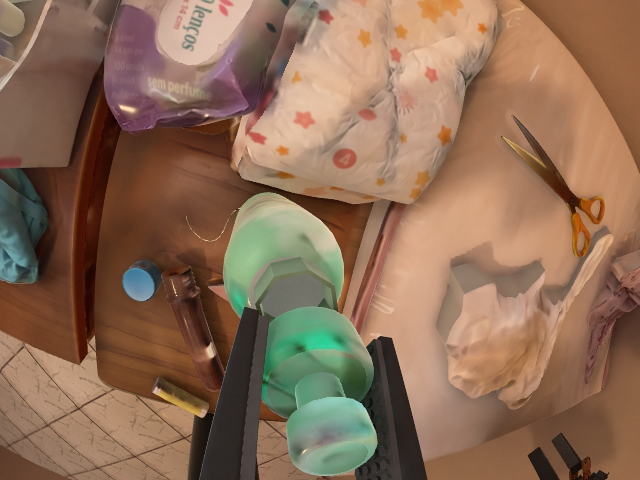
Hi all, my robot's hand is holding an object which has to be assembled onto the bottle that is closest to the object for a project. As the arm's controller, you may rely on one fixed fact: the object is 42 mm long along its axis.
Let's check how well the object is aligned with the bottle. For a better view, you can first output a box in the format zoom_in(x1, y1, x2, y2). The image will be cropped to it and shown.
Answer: zoom_in(140, 160, 460, 480)
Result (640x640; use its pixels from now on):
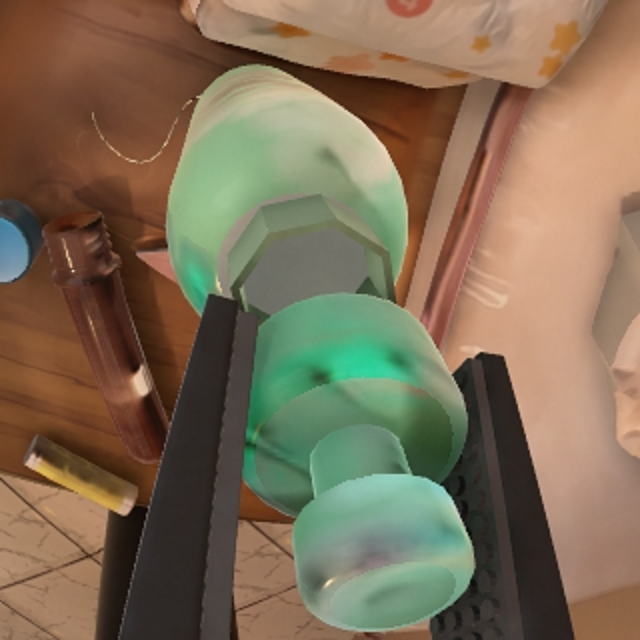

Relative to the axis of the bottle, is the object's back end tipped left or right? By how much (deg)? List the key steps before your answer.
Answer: Leading end at [337, 382]
30 mm back along its center line: [372, 519]
If it were straight, that would be at [389, 513]
The difference has a component of 18.4 px left
At about 8.28 px/mm, that's 18.4 / 8.28 = 2.2 mm
Its back end leans asin(2.2 / 30) = 4° that way, so its leading end points right
Answer: Left, 4°

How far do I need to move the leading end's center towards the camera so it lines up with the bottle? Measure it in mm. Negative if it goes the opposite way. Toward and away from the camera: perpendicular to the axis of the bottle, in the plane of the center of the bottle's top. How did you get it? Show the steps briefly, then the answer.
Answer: Leading end at [337, 382], bottle at [316, 299]
Gap along the axis ≈ 6.2 mm
Pushed straight on, it lands at [330, 362]
Its miss has a component of 63.4 px away from the camera
Scale that way ≈ 5.1 px/mm
Offset = 63.4 / 5.1 = 12.4 mm
Answer: 12.4
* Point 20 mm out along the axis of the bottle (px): [342, 365]
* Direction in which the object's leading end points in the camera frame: [-0.17, -0.24, 0.95]
